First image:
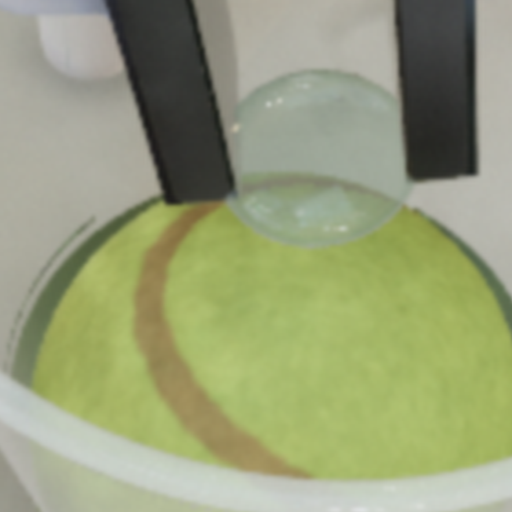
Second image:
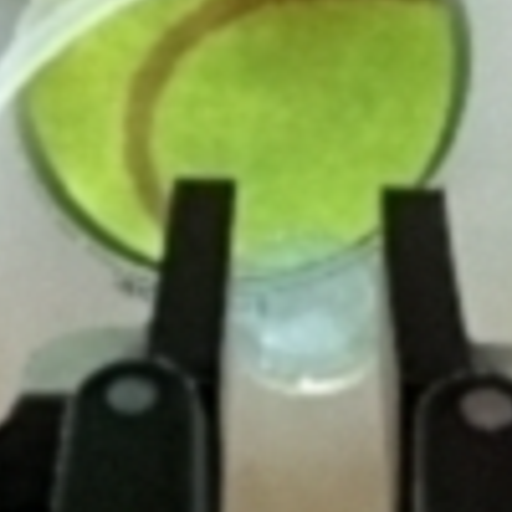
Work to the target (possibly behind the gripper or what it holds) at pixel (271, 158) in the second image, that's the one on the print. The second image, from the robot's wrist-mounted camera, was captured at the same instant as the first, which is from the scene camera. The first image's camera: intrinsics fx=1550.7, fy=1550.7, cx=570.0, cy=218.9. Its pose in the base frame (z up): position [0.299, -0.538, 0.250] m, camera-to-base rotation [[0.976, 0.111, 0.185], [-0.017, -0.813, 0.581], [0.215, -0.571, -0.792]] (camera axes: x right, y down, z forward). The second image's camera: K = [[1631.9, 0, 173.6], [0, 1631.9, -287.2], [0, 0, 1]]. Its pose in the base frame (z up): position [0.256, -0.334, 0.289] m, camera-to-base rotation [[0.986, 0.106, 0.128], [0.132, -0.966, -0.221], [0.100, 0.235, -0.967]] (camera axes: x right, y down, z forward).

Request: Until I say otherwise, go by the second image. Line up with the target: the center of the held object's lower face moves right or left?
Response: right

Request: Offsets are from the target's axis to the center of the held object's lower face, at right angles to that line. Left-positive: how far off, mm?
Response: 1 mm

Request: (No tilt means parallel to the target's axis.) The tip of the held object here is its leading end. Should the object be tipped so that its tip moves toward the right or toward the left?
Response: Its tip should move toward the left.

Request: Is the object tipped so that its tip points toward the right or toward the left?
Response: Its tip points toward the right.

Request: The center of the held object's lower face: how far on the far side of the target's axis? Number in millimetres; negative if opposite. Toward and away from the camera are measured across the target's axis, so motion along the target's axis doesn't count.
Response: 3

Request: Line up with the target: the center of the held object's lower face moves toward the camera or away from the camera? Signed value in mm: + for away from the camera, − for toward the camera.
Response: -3
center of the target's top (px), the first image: (301, 282)
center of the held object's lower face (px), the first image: (320, 172)
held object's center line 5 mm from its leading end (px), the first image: (316, 144)
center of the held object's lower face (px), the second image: (303, 297)
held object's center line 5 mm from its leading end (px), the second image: (303, 323)
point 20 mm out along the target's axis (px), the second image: (297, 240)
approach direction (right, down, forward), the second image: [-0.10, -0.24, 0.97]
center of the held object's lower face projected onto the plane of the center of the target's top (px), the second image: (268, 181)
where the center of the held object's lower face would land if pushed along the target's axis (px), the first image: (301, 307)

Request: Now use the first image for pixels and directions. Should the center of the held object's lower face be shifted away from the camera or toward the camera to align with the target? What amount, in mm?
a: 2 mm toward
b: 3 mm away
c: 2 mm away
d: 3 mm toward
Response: b

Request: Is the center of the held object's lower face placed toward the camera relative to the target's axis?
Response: yes
